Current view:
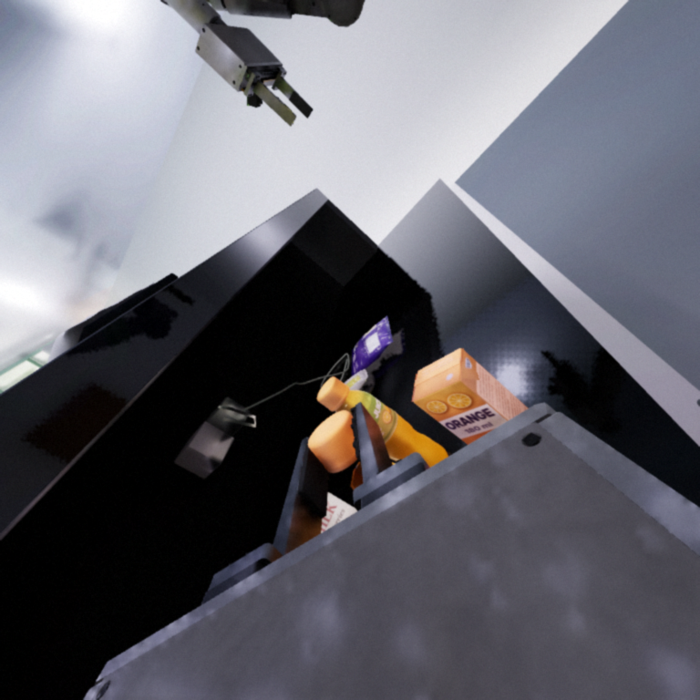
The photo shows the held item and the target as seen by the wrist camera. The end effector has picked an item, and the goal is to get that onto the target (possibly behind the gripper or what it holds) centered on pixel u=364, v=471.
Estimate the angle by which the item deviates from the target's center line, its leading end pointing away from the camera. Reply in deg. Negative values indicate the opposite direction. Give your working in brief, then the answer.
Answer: Leading end at (347, 451)
10 mm back along its center line: (337, 439)
If it were straight, that would be at (334, 442)
The difference has a component of 0.1 px further from the camera
At about 0.71 px/mm, that's 0.1 / 0.71 = 0.1 mm
Its back end leans asin(0.1 / 10) = 1° that way, so its leading end points nearer to the camera
So: -1
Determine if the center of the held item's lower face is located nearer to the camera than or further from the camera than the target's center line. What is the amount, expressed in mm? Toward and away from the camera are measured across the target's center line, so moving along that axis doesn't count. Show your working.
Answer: Leading end at (347, 451), target at (364, 471)
Gap along the axis ≈ 13.3 mm
Pushed straight on, it lands at (364, 462)
Its miss has a component of 4.4 px further from the camera
Scale that way ≈ 0.89 px/mm
Offset = 4.4 / 0.89 = 4.9 mm
So: further, 4.9 mm
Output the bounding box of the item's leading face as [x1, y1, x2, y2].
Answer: [326, 432, 369, 473]
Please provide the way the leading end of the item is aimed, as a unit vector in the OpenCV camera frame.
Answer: [0.60, 0.78, 0.19]
